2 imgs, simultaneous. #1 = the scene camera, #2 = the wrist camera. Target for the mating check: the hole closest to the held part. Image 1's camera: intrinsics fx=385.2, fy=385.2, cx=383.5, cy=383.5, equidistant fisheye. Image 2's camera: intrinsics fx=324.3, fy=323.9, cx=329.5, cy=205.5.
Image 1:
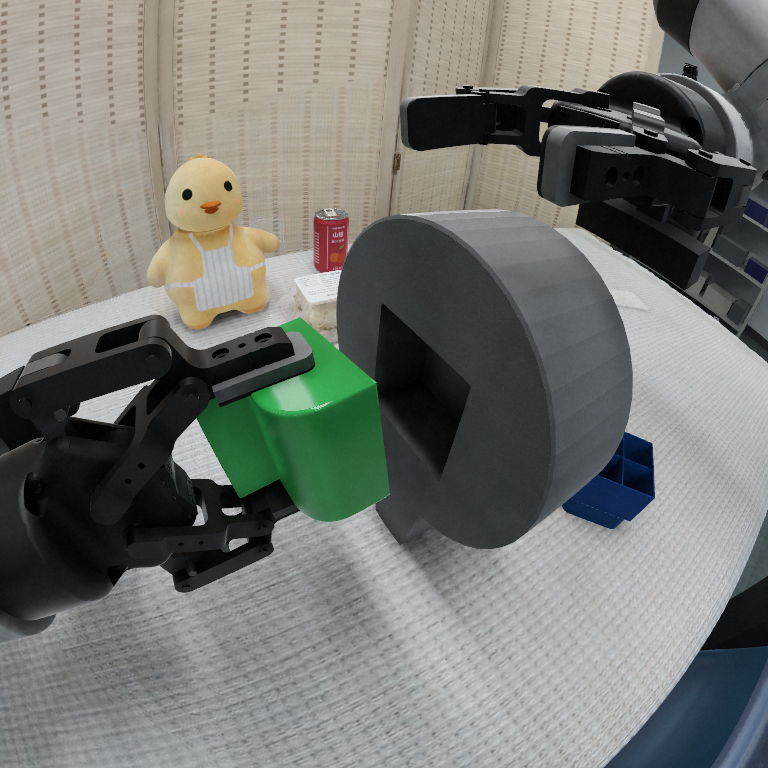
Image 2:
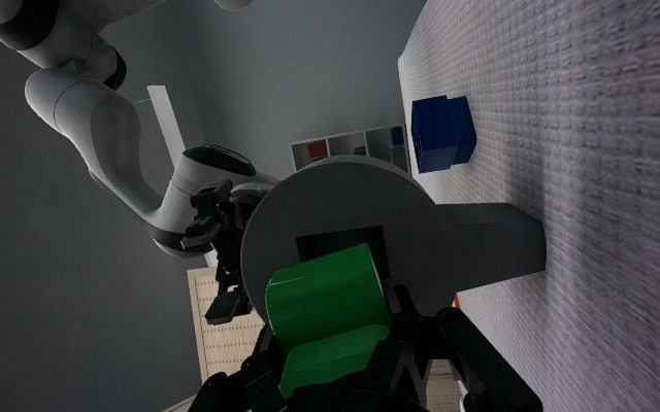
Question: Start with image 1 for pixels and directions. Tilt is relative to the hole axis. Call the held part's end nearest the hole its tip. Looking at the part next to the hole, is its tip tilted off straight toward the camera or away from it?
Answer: Its tip is tilted off toward the camera.
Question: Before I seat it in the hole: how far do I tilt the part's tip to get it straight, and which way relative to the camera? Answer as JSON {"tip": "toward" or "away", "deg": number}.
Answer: {"tip": "away", "deg": 1.8}
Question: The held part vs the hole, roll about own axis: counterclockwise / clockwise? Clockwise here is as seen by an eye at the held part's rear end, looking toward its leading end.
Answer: Counterclockwise
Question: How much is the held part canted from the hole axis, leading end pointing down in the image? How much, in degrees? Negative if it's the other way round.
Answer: -6.0
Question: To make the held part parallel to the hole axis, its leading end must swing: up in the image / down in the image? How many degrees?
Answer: 6.0° down
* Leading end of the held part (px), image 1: (343, 405)
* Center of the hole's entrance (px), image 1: (411, 394)
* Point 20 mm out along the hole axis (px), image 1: (374, 408)
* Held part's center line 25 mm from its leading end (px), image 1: (291, 430)
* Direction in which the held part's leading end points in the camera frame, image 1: [0.82, -0.40, 0.41]
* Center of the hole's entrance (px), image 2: (345, 271)
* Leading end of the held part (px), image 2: (335, 301)
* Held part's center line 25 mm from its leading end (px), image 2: (334, 321)
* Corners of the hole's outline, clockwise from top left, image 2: (294, 236), (382, 225), (394, 306), (311, 314)
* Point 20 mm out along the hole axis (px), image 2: (342, 284)
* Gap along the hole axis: 34 mm
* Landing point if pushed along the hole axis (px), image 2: (340, 277)
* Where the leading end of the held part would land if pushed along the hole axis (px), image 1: (407, 382)
